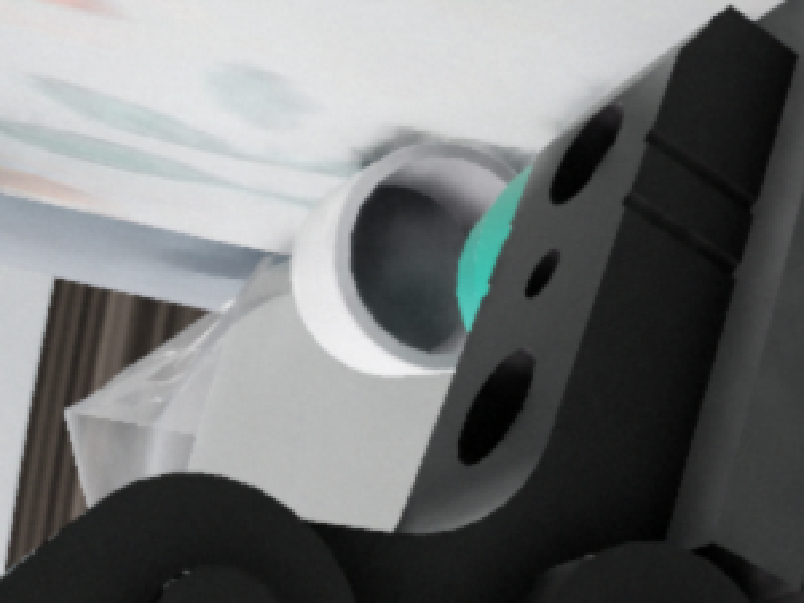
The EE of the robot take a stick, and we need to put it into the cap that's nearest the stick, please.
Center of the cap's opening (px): (445, 255)
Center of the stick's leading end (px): (548, 288)
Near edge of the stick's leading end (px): (459, 312)
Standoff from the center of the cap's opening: 14.4 mm
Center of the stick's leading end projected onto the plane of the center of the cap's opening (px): (502, 297)
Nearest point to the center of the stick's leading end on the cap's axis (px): (487, 242)
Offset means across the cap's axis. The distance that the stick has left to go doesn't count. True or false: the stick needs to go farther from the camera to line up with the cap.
False
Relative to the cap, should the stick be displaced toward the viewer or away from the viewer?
Toward the viewer
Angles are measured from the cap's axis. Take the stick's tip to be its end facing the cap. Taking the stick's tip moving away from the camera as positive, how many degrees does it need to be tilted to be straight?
5°
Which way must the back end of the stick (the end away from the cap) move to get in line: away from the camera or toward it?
Toward it
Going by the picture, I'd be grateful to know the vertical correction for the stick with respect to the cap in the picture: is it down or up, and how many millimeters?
Up, 5.8 mm
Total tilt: 5 degrees
